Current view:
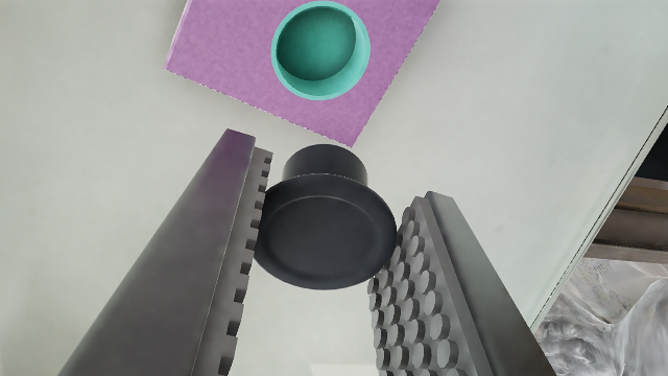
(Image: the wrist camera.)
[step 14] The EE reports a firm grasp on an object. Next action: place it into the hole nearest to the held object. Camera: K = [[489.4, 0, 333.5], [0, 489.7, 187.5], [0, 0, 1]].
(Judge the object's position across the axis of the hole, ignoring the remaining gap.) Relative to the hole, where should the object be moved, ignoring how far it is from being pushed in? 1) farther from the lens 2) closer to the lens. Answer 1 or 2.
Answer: 2
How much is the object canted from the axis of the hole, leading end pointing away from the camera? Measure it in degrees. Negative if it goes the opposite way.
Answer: -1
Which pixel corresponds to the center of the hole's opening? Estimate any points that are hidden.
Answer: [321, 53]
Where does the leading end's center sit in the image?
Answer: [324, 178]
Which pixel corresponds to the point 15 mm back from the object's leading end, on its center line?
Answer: [321, 233]
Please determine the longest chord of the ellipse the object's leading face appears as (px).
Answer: 86 px
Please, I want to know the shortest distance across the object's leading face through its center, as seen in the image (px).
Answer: 68 px
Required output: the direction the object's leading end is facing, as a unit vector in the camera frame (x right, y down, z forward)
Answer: [0.02, -0.62, 0.79]
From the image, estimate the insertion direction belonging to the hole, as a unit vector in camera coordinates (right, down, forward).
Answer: [-0.18, -0.53, 0.83]
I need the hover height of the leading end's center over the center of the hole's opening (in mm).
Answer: 31.3 mm
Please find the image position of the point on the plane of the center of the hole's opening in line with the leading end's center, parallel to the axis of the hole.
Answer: [303, 111]
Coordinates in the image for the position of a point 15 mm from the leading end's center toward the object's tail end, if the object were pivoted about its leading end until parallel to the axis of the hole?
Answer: [339, 226]
